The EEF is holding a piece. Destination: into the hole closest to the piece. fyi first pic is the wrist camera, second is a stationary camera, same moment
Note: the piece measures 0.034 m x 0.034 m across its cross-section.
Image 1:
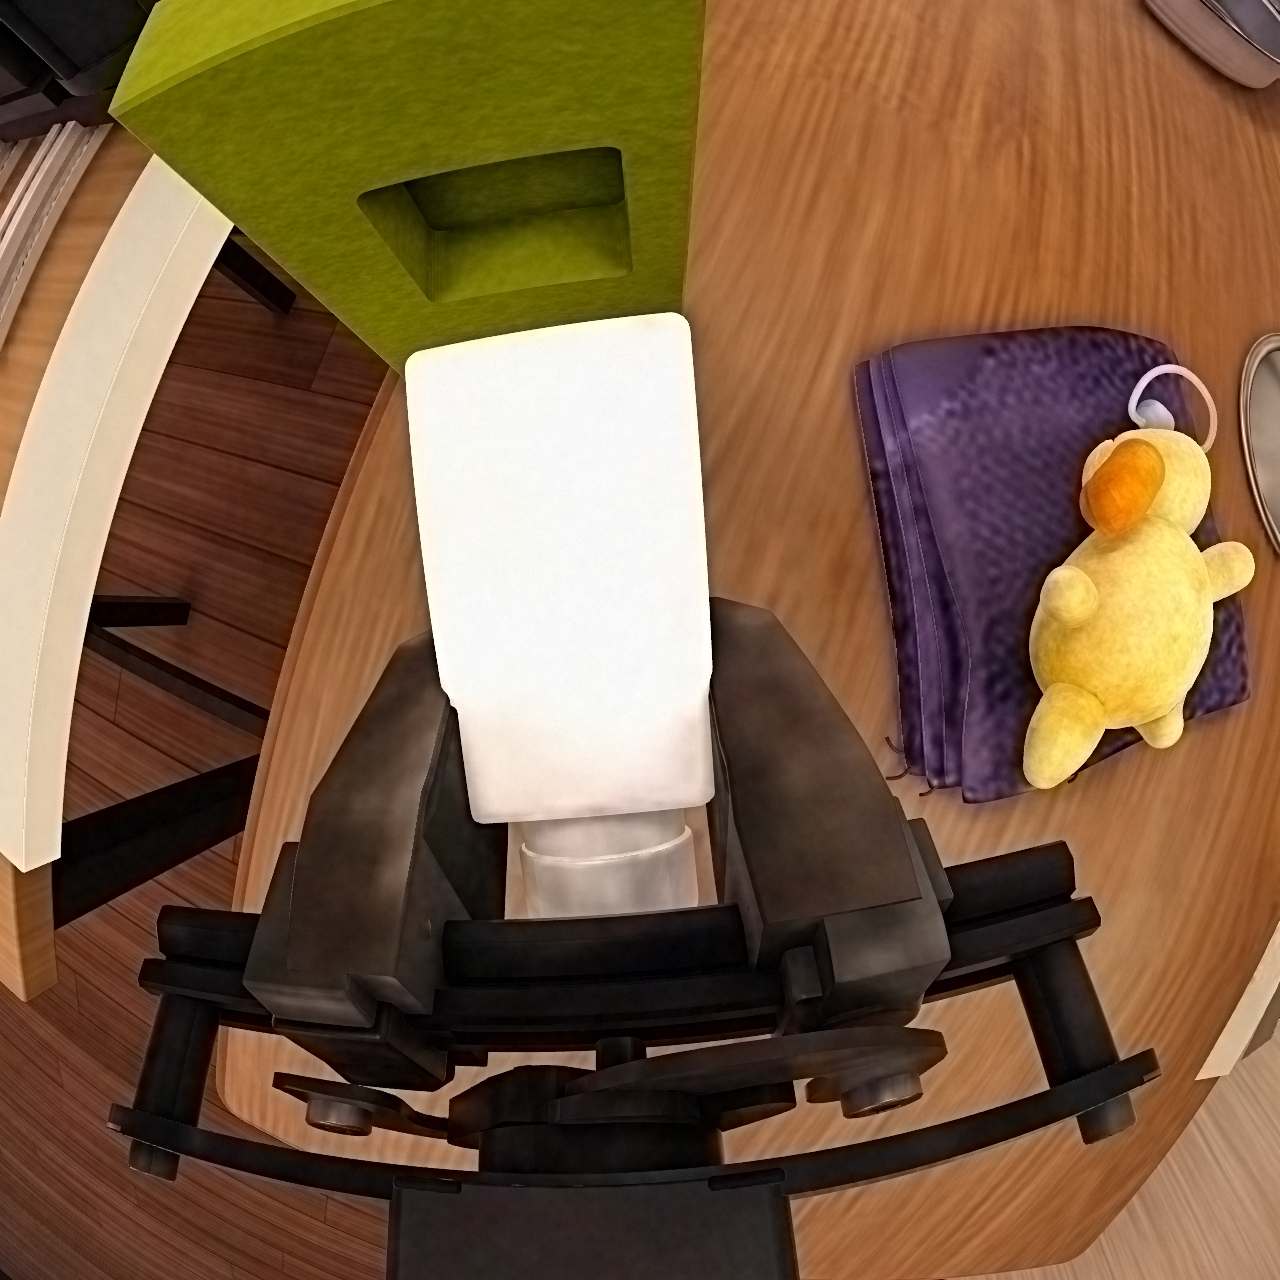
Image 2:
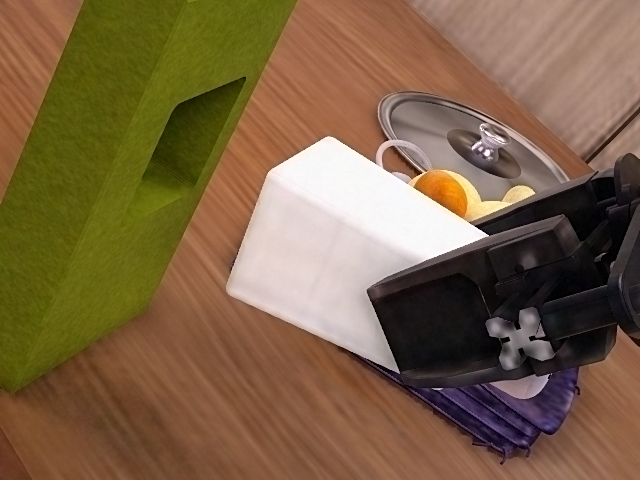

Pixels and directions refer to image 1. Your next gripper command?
Tilt the piece's back end 6° away from the viewer, pivoting on its leading end. Move the piece 6.3 mm to the left and 1.6 mm toward the viewer. Then guide it straight in.
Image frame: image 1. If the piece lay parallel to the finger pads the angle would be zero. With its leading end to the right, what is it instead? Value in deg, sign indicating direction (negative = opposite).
-1
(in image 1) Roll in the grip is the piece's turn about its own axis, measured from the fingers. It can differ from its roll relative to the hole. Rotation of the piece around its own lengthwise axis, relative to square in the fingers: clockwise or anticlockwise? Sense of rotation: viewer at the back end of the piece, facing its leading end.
Anticlockwise
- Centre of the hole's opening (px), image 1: (509, 234)
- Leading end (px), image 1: (561, 385)
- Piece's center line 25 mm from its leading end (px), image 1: (576, 560)
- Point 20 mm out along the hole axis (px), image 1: (514, 353)
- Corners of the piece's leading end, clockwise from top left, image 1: (400, 349), (687, 304), (682, 418), (476, 445)
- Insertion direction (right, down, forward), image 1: [-0.09, -1.00, -0.03]
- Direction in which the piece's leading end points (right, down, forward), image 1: [-0.10, -0.99, 0.08]
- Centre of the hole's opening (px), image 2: (184, 151)
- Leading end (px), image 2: (275, 211)
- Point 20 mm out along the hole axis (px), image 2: (252, 198)
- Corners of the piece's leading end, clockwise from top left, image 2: (266, 168), (328, 131), (283, 249), (220, 294)
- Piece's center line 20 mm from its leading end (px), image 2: (348, 251)
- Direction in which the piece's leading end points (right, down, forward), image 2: [-0.85, -0.46, 0.24]
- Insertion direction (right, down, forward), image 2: [-0.81, -0.56, 0.20]
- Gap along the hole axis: 24.7 mm
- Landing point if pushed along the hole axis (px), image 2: (192, 153)
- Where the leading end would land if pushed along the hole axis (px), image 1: (552, 237)
